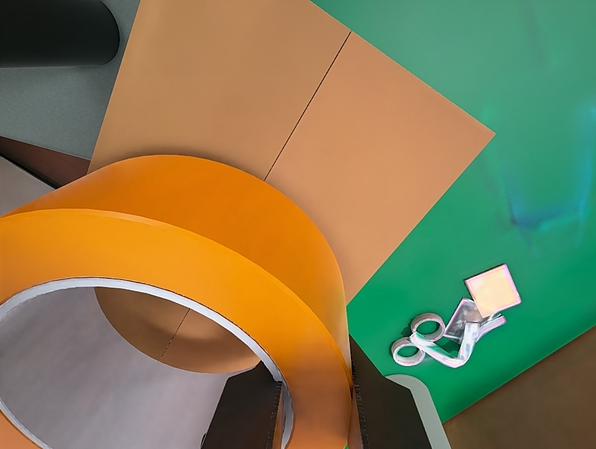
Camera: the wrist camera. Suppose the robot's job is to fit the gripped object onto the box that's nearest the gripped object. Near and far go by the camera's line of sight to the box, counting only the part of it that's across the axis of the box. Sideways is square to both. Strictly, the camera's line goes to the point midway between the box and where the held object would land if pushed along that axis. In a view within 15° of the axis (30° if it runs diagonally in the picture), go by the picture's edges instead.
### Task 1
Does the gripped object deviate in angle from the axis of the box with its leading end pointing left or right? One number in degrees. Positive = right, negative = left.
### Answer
+1
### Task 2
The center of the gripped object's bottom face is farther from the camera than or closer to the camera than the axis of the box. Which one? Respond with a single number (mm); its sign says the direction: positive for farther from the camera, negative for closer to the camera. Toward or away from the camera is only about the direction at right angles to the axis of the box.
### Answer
-7
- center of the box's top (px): [208, 277]
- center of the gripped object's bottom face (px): [195, 301]
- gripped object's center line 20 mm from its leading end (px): [173, 341]
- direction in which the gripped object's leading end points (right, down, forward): [0.06, -0.44, 0.90]
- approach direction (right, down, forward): [0.05, -0.44, 0.89]
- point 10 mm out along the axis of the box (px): [200, 291]
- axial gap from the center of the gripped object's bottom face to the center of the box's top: 24 mm
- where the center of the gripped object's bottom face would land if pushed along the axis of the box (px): [213, 265]
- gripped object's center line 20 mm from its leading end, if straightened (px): [174, 342]
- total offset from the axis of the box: 7 mm
